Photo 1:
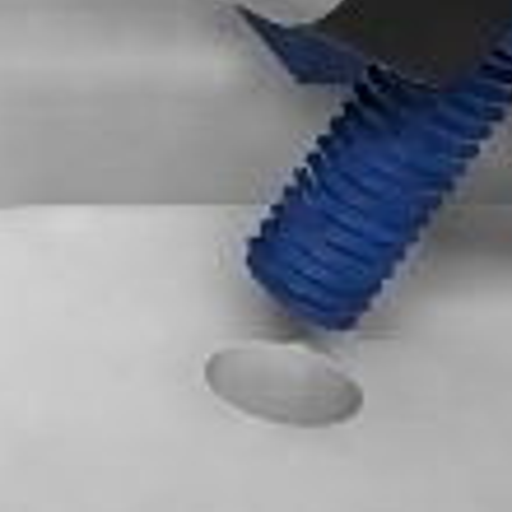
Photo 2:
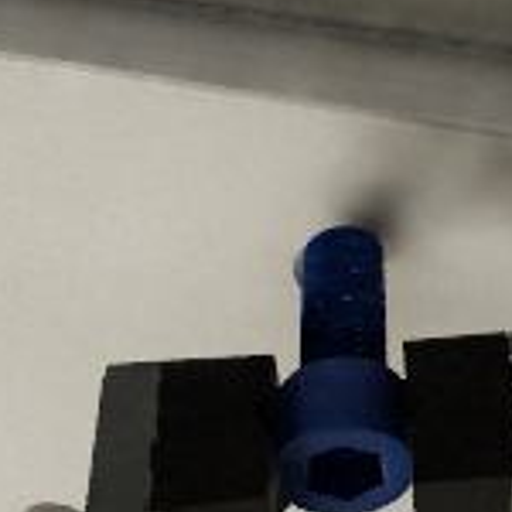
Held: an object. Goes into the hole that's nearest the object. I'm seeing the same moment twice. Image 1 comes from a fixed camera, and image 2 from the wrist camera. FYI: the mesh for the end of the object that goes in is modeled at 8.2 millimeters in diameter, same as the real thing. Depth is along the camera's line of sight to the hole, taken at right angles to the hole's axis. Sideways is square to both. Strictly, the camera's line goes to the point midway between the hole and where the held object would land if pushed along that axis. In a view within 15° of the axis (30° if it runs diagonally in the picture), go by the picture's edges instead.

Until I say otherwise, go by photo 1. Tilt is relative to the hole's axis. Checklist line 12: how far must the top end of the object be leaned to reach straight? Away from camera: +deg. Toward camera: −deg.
-7°
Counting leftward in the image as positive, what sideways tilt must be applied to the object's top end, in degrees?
21°
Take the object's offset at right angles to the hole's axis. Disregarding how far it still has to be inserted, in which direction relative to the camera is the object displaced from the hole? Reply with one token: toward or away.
away
